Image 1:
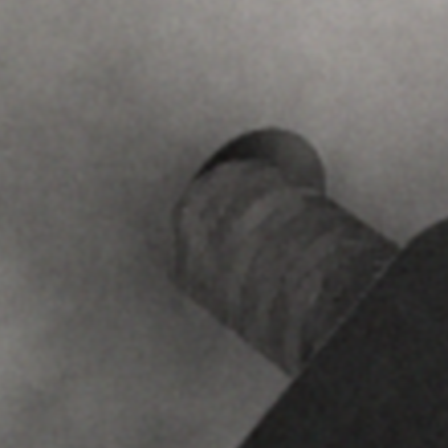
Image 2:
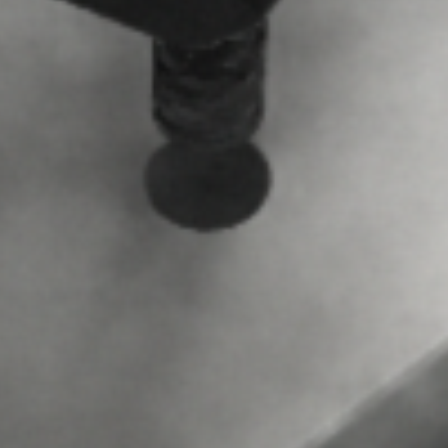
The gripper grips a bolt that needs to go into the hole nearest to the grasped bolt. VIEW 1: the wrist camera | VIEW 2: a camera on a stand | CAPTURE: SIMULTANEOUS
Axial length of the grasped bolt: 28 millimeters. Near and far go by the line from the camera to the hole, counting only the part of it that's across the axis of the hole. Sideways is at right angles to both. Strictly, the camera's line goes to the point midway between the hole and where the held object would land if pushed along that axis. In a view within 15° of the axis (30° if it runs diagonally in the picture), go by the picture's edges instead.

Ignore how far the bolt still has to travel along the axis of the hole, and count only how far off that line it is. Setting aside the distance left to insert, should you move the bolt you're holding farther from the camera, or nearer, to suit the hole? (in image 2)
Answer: Nearer
